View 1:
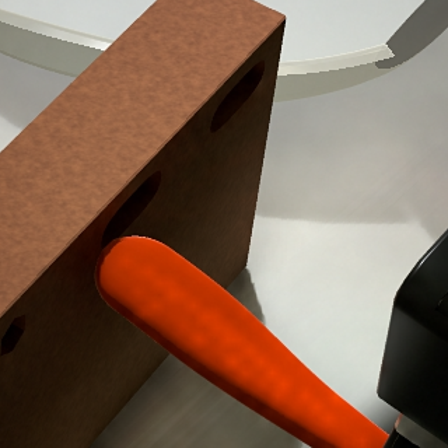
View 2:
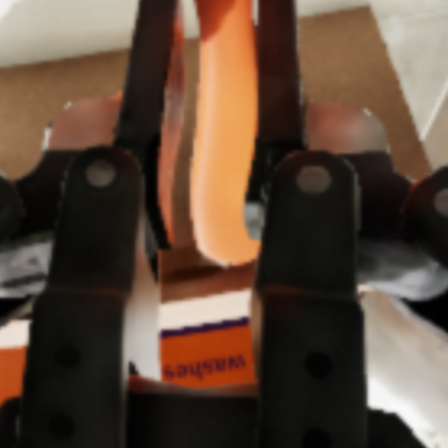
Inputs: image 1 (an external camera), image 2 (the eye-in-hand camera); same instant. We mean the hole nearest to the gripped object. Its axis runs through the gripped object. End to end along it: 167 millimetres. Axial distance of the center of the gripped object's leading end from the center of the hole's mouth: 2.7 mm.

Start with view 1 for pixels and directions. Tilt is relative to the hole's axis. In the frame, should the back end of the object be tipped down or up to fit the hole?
up
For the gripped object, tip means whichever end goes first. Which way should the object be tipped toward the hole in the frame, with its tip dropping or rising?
dropping
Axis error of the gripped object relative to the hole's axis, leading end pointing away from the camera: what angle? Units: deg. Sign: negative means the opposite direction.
-6
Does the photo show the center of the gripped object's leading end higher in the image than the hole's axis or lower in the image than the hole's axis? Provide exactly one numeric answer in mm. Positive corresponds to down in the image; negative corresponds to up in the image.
11.9
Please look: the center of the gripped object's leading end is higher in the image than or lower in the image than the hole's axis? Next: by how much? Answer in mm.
Lower, 11.9 mm
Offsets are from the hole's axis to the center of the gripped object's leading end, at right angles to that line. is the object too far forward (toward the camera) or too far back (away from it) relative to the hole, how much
too far forward, 11.3 mm
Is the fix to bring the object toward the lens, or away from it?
Away from the lens, 11.3 mm.
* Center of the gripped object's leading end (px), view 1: (103, 251)
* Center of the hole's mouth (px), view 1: (131, 209)
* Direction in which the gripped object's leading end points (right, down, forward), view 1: [-0.81, -0.56, 0.19]
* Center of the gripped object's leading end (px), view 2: (239, 254)
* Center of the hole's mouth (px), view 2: (182, 264)
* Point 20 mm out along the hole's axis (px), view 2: (174, 241)
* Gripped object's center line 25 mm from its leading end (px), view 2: (235, 208)
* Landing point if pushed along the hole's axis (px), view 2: (240, 257)
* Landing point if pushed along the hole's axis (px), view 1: (94, 246)
